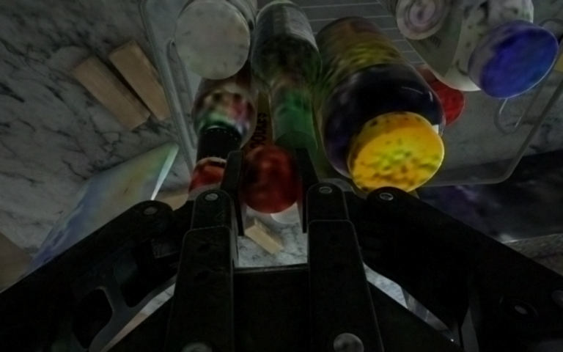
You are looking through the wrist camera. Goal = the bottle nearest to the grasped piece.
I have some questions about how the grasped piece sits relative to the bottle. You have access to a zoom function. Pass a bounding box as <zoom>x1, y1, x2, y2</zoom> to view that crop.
<zoom>160, 130, 330, 300</zoom>
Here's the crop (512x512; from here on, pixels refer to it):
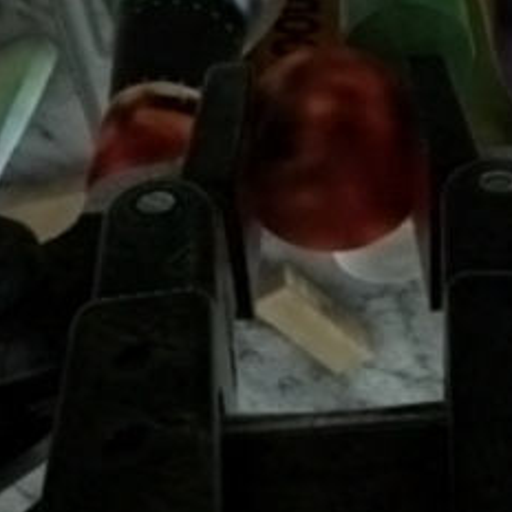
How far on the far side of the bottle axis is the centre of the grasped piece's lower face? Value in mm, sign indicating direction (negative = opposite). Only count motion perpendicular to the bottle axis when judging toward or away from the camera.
2.0
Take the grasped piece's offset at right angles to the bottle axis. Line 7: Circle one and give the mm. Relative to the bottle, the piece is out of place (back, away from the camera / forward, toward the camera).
Back, away from the camera, 2.0 mm
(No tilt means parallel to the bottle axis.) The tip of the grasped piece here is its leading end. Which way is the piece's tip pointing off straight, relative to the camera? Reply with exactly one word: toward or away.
away
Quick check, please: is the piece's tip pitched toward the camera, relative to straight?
No
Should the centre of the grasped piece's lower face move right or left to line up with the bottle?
right
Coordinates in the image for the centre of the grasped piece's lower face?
(328, 113)
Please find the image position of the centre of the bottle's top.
(408, 60)
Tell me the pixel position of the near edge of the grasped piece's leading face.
(322, 44)
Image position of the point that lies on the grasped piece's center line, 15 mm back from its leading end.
(330, 176)
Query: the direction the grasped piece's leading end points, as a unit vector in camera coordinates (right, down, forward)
[-0.05, -0.60, 0.80]
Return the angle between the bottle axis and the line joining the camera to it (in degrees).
38°
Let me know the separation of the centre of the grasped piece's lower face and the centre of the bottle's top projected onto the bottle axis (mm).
9.7 mm
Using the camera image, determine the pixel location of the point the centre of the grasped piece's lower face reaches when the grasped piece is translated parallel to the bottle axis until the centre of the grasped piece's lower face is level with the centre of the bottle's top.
(328, 74)
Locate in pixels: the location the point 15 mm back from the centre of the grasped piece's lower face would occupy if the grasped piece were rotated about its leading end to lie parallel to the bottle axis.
(329, 183)
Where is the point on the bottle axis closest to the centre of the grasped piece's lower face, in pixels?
(412, 98)
